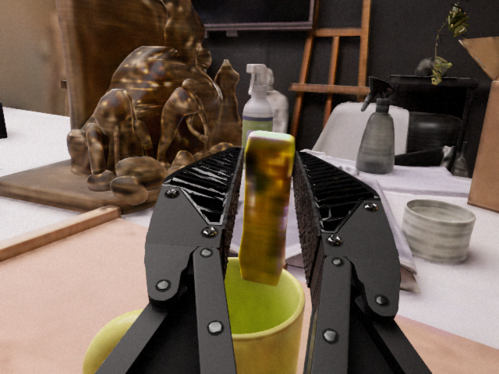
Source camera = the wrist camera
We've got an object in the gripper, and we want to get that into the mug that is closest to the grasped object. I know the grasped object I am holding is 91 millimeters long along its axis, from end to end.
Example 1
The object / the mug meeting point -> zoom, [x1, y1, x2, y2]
[120, 74, 420, 374]
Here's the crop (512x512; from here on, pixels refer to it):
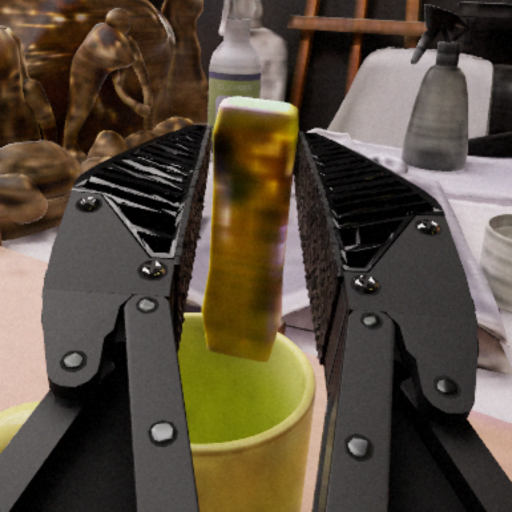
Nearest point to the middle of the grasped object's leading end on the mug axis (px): [199, 361]
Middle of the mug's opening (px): [199, 368]
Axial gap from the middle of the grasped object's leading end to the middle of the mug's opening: 2.8 mm

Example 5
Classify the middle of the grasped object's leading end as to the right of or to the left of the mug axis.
Right

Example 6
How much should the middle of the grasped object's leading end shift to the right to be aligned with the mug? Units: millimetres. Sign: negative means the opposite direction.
-13.3

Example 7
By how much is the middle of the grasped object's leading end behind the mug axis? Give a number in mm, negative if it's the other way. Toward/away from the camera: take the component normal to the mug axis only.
7.5

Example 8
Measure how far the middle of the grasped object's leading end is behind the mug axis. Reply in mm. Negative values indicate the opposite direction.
7.5
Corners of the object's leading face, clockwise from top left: [211, 336], [272, 347], [268, 365], [204, 353]
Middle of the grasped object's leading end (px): [238, 350]

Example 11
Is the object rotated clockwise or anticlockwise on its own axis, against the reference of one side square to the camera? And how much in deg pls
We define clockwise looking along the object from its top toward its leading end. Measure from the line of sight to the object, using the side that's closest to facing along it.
9° clockwise
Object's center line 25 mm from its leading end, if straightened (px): [242, 286]

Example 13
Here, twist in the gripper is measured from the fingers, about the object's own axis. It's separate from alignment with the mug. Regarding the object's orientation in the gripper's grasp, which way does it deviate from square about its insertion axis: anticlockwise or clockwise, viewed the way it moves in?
Clockwise

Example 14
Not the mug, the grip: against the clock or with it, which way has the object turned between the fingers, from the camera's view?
with
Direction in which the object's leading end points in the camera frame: [-0.04, 0.86, 0.51]

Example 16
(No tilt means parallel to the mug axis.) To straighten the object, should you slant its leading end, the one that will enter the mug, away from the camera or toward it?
toward

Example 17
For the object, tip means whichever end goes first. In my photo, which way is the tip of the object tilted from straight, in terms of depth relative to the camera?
Away from the camera
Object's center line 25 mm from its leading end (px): [242, 294]
